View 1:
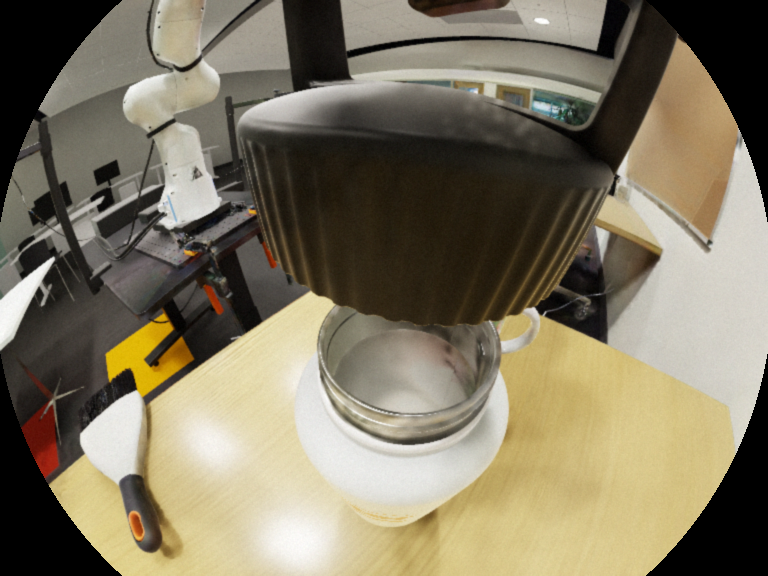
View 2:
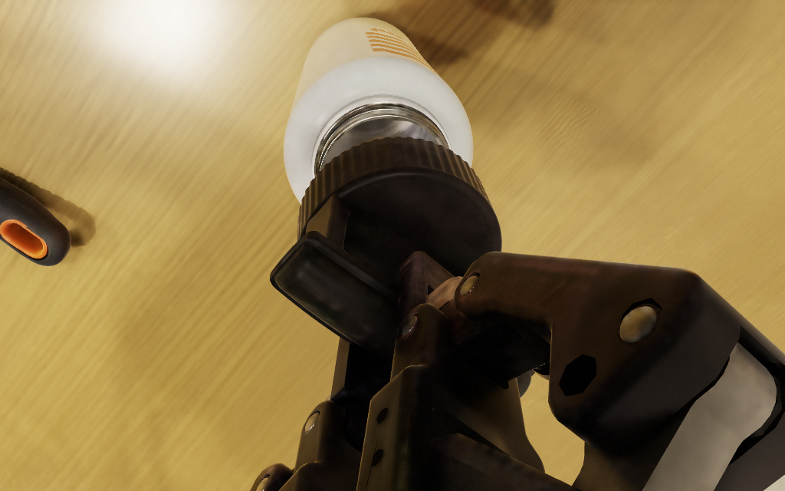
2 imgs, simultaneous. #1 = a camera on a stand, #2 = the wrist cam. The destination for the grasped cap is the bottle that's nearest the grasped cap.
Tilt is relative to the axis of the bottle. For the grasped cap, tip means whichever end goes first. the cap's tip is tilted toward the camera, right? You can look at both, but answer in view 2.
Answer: yes
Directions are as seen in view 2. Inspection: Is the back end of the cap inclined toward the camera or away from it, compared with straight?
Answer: The back end is inclined 11° away from the camera.
